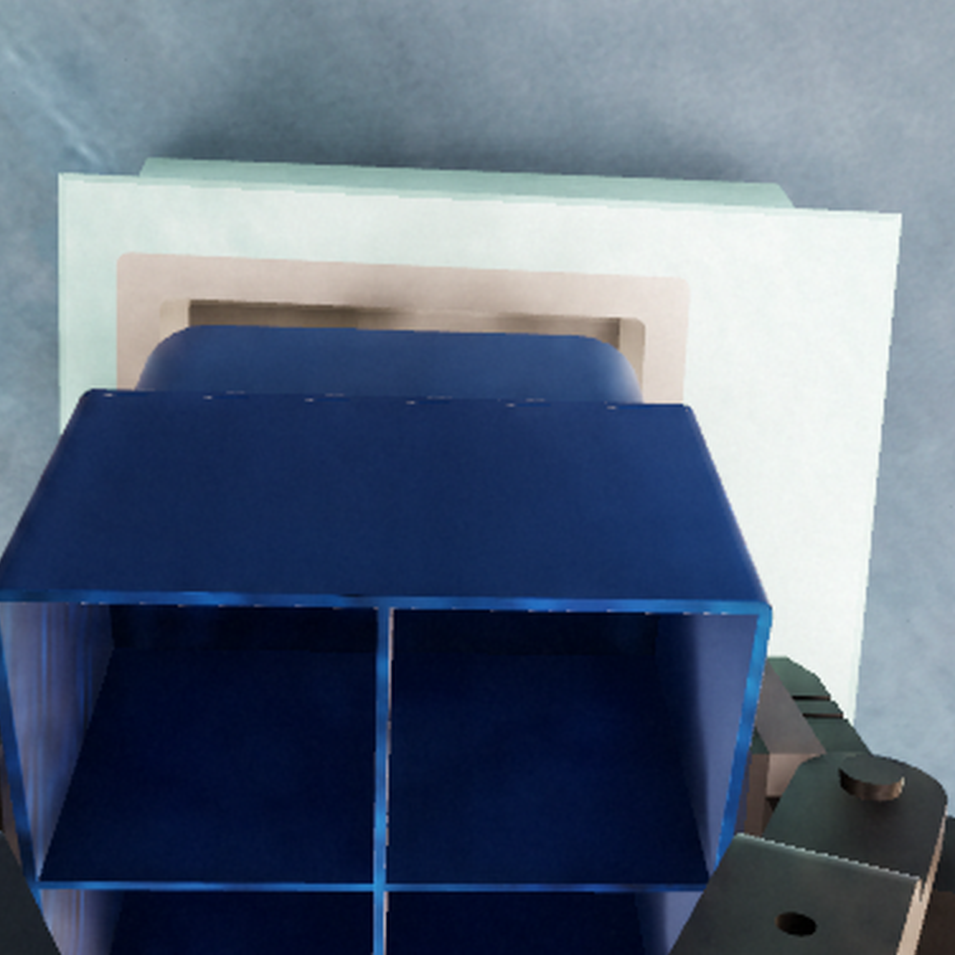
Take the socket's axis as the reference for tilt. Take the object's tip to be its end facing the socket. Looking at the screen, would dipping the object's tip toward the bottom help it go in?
Yes
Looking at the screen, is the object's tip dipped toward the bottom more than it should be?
No
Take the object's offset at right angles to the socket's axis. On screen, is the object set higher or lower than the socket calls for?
higher
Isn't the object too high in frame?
Yes
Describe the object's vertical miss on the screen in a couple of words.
Too far up
